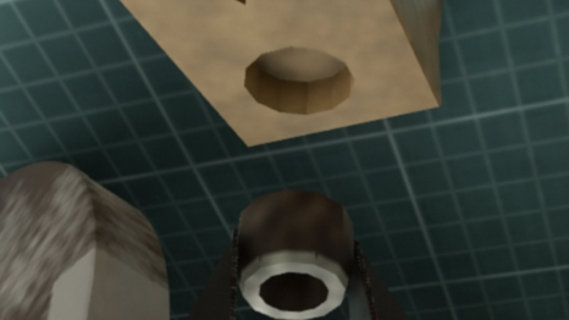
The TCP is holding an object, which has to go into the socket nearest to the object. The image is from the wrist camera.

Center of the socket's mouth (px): [299, 82]
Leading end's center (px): [295, 227]
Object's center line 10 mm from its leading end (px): [294, 276]
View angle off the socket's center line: 53.3 degrees
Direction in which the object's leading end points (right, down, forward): [-0.01, -0.80, 0.60]
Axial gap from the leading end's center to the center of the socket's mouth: 31.2 mm
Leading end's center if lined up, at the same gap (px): [294, 235]

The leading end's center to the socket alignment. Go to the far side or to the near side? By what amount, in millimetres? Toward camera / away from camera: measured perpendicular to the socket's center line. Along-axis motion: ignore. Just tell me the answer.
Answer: 2.9 mm to the far side

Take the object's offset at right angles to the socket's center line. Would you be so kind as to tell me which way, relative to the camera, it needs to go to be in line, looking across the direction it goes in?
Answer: Away from the camera

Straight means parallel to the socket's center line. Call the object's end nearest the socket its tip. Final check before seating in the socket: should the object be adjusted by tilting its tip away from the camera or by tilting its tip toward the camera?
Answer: It should be adjusted by tilting its tip 12.0° toward the camera.
